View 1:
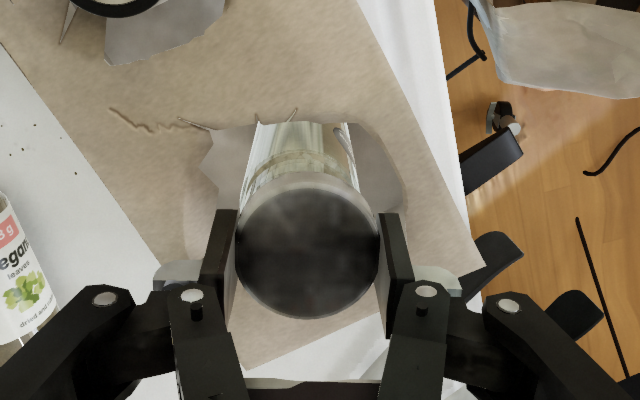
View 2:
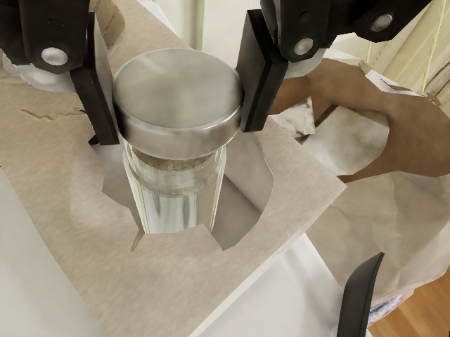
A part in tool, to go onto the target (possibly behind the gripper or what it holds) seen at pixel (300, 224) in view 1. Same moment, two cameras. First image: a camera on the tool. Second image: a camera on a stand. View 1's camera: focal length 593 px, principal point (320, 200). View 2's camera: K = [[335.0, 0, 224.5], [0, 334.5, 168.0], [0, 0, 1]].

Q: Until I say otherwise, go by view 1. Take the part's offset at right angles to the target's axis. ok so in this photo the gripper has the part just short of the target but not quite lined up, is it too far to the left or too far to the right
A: too far to the right
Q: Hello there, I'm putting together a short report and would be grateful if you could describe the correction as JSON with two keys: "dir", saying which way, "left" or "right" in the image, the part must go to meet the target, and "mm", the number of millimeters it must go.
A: {"dir": "left", "mm": 2.2}
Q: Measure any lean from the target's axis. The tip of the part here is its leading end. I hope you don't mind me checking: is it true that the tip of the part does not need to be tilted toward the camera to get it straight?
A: No
